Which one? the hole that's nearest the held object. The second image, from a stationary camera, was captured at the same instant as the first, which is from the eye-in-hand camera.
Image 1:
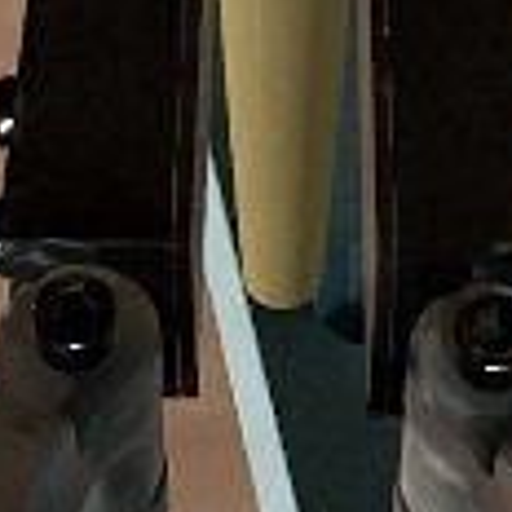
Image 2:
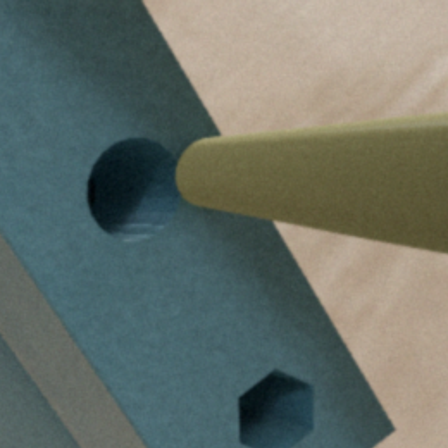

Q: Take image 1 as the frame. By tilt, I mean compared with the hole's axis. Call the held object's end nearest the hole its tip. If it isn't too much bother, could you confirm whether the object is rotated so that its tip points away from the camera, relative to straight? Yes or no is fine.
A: No
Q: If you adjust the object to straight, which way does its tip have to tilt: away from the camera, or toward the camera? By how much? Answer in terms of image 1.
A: Away from the camera, 4 degrees
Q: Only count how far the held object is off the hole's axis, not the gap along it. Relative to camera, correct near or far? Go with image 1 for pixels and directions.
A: Near
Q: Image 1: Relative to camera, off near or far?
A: Far
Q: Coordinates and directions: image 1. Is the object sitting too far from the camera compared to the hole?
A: Yes
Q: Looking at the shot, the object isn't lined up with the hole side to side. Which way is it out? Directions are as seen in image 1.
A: Left
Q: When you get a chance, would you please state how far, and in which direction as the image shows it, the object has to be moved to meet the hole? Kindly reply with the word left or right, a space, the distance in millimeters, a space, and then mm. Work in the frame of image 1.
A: right 9.6 mm
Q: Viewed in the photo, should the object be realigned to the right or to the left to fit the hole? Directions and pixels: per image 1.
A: Right
